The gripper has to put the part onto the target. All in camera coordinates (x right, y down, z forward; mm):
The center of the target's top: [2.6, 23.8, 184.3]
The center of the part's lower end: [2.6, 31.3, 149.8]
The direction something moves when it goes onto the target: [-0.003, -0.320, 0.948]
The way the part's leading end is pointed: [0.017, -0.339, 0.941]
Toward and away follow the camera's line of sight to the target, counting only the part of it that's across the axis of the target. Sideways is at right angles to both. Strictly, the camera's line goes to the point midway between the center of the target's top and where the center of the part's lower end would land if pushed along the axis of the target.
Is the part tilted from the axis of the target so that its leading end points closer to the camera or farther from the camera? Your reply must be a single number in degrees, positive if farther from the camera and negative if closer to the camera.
-1
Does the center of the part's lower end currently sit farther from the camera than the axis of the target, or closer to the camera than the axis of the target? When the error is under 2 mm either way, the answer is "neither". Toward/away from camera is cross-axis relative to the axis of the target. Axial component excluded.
closer
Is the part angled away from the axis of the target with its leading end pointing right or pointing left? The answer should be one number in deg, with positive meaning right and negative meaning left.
1
